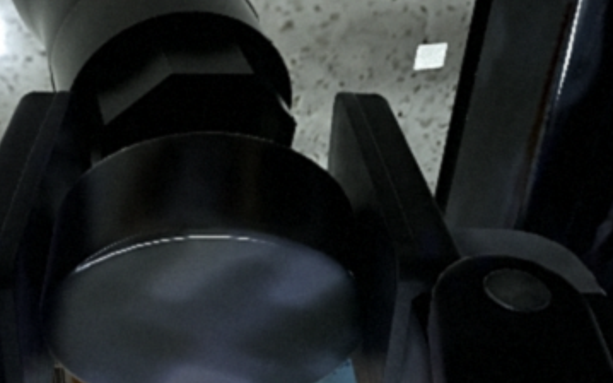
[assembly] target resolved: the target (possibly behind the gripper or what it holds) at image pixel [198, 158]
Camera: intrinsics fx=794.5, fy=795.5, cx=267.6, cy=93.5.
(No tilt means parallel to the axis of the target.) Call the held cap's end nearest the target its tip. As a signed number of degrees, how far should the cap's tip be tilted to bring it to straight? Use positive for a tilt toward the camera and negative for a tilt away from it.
-5°
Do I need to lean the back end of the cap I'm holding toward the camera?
Yes.
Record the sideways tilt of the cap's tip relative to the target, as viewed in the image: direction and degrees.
Right, 16°
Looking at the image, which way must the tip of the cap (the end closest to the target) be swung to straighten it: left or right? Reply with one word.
left
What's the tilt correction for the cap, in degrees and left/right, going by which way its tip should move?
16° left
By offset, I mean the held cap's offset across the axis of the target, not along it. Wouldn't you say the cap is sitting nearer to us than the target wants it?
Yes
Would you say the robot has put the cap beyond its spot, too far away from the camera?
No
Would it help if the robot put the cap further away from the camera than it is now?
Yes
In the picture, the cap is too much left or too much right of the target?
Too much left
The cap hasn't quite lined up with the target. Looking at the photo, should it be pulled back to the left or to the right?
It should be pulled back to the right.
